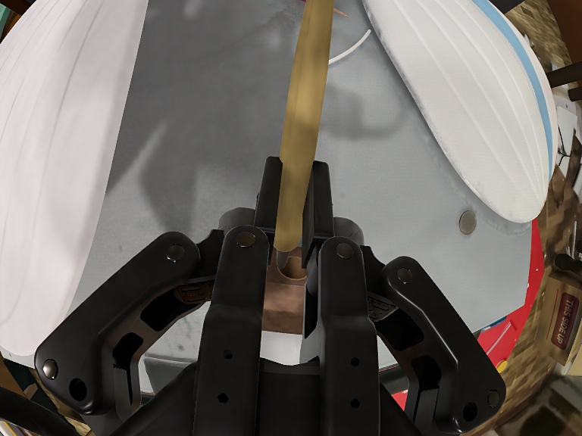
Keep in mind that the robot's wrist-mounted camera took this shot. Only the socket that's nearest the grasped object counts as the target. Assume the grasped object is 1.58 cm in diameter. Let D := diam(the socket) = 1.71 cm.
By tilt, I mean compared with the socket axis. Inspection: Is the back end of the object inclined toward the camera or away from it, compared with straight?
The back end is inclined 5.0° toward the camera.

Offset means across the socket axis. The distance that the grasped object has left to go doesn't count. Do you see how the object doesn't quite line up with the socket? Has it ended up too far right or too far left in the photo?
It's ended up too far left.

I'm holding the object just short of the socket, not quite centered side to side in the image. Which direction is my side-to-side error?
Leftward.

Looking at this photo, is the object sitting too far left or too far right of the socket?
It's sitting too far left.

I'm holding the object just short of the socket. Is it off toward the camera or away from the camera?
It's off toward the camera.

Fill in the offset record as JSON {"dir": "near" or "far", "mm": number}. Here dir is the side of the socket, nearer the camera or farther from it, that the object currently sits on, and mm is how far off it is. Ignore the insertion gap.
{"dir": "near", "mm": 2.4}

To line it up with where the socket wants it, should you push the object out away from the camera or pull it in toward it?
Push out
